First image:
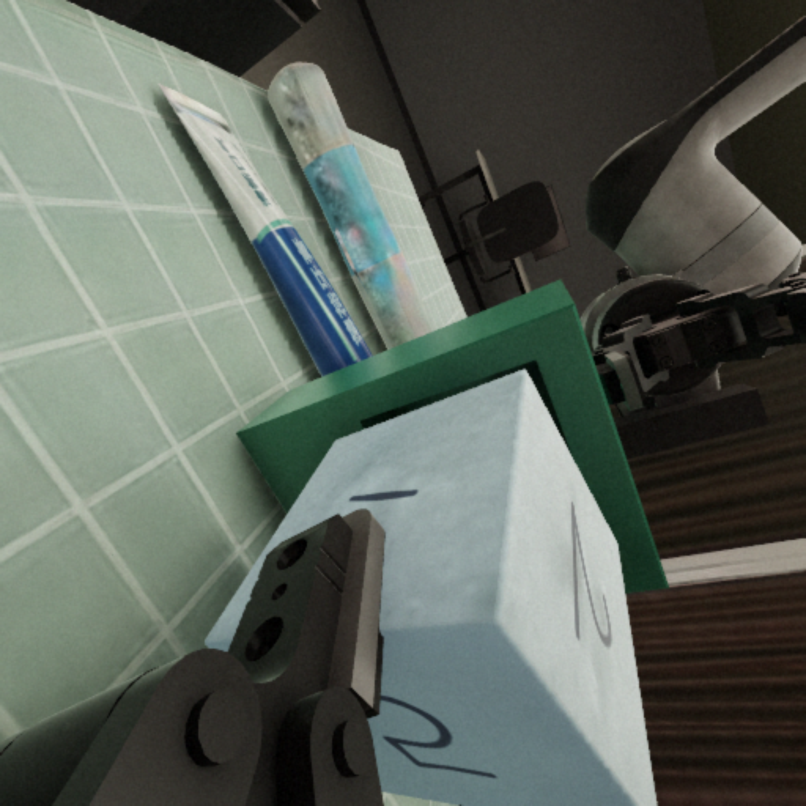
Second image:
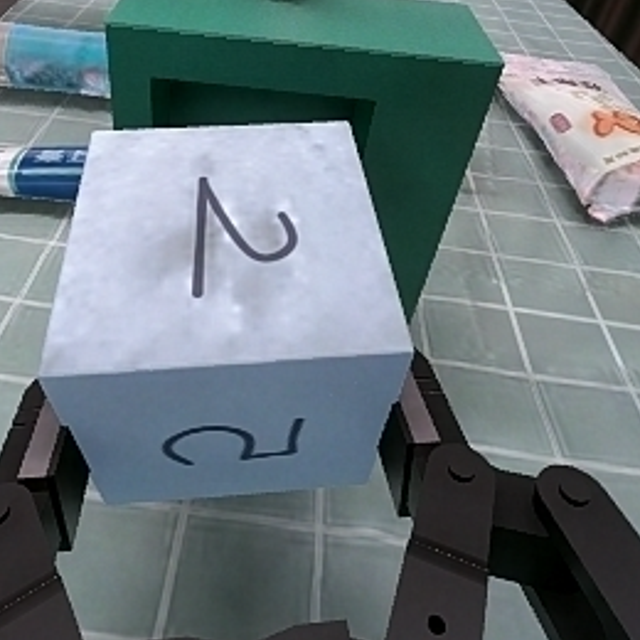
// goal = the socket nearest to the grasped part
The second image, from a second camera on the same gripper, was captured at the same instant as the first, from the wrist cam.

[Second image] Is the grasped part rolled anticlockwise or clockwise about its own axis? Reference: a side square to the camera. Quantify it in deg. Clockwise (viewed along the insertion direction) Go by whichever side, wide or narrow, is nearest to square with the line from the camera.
anticlockwise, 1°

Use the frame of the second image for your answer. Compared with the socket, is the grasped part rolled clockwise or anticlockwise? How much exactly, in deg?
anticlockwise, 5°

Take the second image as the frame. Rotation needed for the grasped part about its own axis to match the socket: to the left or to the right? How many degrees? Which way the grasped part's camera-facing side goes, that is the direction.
right, 5°

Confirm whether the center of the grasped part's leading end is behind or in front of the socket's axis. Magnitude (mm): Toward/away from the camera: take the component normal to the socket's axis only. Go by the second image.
in front, 3.0 mm

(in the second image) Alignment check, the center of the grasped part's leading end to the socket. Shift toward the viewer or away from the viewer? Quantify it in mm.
away, 3.0 mm

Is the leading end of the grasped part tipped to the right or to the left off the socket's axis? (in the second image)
left

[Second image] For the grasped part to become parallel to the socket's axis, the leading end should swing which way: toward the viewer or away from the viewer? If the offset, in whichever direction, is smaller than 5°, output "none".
away
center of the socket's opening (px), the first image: [476, 472]
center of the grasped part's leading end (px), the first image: [471, 489]
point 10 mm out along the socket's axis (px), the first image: [474, 487]
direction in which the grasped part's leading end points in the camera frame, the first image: [0.28, -0.55, 0.79]
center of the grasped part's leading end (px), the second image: [227, 211]
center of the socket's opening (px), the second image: [255, 178]
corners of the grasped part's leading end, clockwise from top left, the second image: [91, 129], [349, 119], [328, 273], [130, 284]
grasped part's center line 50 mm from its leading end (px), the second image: [232, 359]
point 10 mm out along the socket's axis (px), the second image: [253, 196]
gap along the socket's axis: 23.1 mm
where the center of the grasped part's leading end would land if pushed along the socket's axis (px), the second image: [233, 168]
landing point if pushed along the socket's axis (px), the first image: [477, 453]
